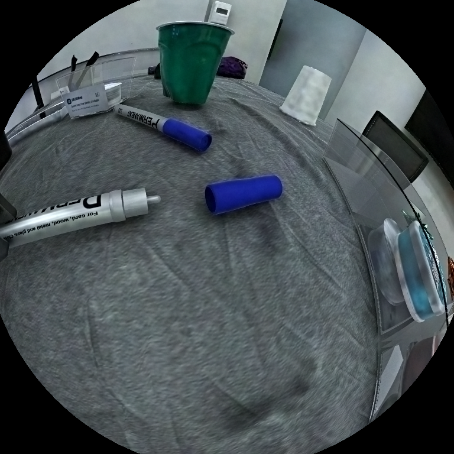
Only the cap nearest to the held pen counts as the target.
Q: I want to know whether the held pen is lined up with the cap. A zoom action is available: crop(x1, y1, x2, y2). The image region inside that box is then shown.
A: crop(80, 90, 270, 280)
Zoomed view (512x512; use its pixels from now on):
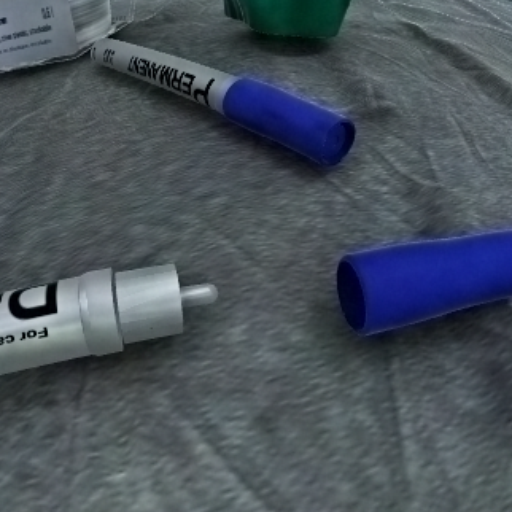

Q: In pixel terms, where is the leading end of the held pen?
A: (217, 292)

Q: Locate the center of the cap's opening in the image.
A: (350, 296)

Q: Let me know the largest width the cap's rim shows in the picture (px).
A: 71 px

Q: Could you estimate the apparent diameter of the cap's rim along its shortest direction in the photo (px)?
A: 24 px

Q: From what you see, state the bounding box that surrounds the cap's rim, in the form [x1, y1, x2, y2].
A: [337, 261, 365, 330]

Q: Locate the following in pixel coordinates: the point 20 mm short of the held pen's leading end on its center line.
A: (113, 310)

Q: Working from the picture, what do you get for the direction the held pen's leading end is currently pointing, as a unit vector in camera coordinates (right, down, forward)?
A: [0.84, -0.19, 0.51]

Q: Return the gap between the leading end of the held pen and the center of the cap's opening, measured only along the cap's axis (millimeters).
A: 24.9 mm

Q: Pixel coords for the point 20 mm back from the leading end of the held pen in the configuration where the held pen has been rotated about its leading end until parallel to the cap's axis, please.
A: (116, 320)

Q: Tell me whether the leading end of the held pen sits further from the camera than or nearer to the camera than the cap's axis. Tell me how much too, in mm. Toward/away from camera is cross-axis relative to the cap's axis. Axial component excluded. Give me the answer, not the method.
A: Further, 2.3 mm

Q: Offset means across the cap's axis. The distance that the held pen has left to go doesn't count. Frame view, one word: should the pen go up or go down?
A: down

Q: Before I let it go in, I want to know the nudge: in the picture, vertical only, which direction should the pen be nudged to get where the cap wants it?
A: Down

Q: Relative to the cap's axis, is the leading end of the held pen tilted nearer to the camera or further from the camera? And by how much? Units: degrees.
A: Further, 7 degrees

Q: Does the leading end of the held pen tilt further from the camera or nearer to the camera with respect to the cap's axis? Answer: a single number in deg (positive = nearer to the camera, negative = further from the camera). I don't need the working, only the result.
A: -7
